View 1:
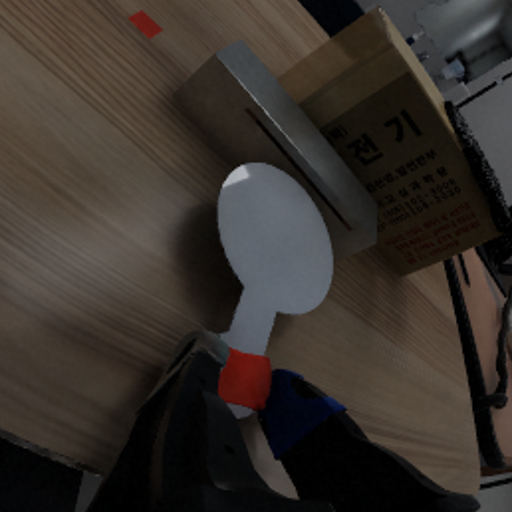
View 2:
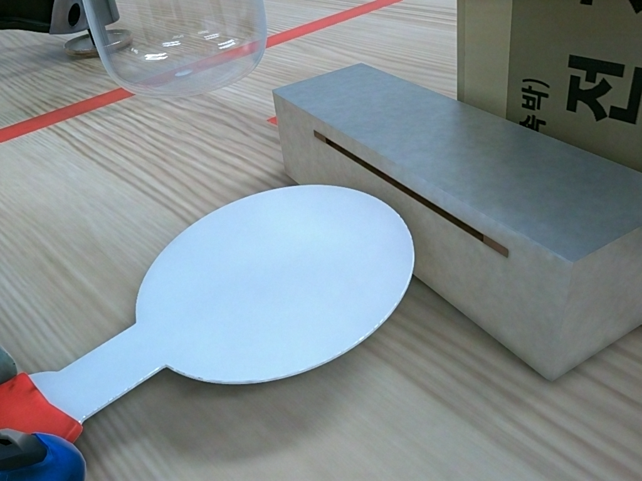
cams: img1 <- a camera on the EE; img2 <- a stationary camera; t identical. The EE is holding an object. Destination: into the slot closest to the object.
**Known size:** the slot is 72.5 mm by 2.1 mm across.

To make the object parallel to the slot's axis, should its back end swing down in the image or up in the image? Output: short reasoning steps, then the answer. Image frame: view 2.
Leading end at [377, 199]
50 mm back along its center line: [224, 296]
If it were straight, that would be at [210, 268]
The difference has a component of 31.1 px down in the image
At about 4.07 px/mm, that's 31.1 / 4.07 = 7.6 mm
Its back end leans asin(7.6 / 50) = 9° that way, so its leading end points up in the image
Final answer: Up

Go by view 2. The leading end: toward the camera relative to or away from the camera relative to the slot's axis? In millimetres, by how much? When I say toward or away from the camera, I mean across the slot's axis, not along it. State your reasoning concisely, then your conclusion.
View 2: leading end at [377, 199], slot at [391, 181]
View 1: leading end at [298, 184], slot at [302, 172]
Let g be the gap along the axis, d the offset away from view 2's camera, and s the offset downward in view 2
s ≈ 3.4 mm
In view 2 it looks 5.3 mm out along the axis: 0.87 g + 0.5 d - 0.01 s = 5.3
In view 1 it looks 0.4 mm across the axis (right is positive): -1.0 d + 0.03 s = 0.4
Solving: g = 6.3 mm, d = -0.3 mm
Final answer: Toward, 0.3 mm

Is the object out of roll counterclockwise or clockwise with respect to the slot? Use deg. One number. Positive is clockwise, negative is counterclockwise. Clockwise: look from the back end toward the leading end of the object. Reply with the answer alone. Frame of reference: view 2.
0

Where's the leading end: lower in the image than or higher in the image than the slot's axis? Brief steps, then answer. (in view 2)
Leading end at [377, 199], slot at [391, 181]
Gap along the axis ≈ 6.4 mm
Pushed straight in, it lands at [396, 192]
Its miss has a component of 12.2 px down in the image
Scale that way ≈ 3.56 px/mm
Offset = 12.2 / 3.56 = 3.4 mm
Final answer: Lower

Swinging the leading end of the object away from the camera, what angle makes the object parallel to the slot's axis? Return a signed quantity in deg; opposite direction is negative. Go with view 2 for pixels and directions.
-1

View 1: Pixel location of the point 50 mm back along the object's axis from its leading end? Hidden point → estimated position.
[273, 259]

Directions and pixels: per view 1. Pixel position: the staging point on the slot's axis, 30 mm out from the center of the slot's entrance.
[290, 204]

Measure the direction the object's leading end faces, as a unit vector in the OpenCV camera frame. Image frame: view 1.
[0.20, -0.66, 0.73]

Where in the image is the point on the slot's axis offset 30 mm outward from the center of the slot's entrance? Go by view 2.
[298, 218]

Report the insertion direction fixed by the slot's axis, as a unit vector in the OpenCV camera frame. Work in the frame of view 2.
[0.86, -0.37, 0.36]

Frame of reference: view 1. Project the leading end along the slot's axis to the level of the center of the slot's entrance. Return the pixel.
[301, 178]

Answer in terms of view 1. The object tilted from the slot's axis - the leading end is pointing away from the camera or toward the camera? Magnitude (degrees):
Toward, 9°

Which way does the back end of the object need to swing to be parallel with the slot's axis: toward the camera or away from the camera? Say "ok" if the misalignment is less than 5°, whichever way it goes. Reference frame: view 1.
Toward
